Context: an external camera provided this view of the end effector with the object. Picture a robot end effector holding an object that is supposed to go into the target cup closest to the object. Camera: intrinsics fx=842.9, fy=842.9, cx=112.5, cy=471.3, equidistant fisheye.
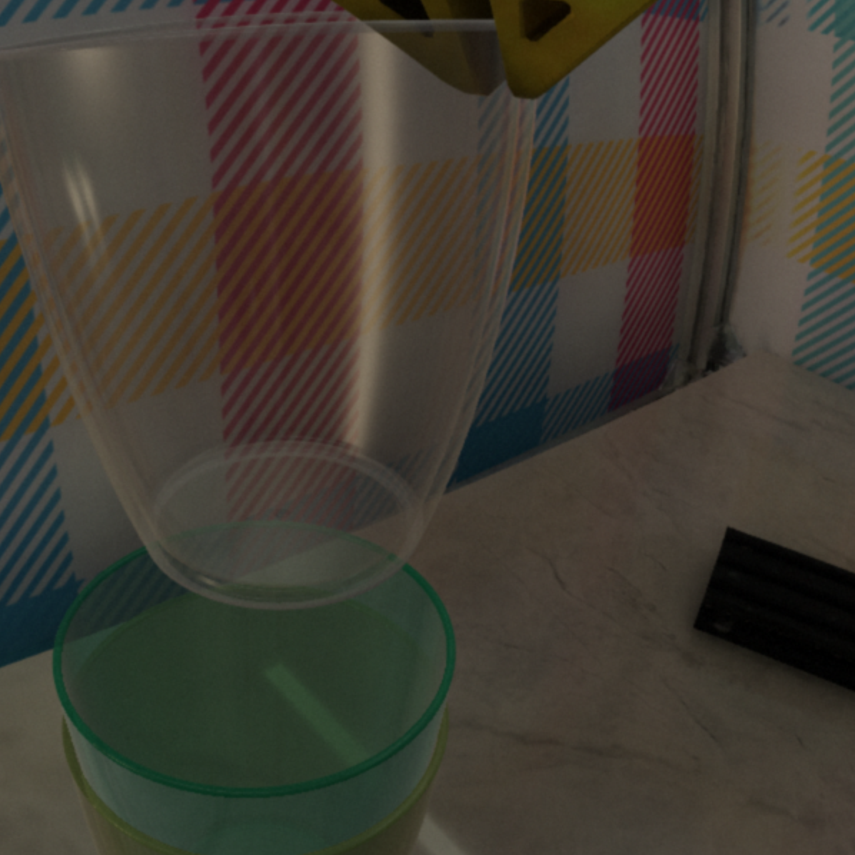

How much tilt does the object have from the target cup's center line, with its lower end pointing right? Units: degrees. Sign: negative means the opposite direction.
0
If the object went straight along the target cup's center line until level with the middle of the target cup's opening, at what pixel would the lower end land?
[282, 638]
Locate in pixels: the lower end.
[281, 520]
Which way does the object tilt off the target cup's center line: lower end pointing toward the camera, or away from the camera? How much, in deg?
0 deg
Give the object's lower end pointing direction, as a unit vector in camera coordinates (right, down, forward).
[0.13, 0.85, 0.51]
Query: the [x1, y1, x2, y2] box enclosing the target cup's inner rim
[61, 524, 445, 788]
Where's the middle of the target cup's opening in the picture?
[253, 634]
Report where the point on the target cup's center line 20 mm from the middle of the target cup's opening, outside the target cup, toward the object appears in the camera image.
[251, 550]
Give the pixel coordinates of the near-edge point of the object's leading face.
[286, 613]
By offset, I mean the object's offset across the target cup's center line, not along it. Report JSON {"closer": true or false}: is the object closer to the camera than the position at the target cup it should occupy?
{"closer": true}
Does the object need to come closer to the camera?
No.
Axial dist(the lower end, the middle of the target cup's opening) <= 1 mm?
No
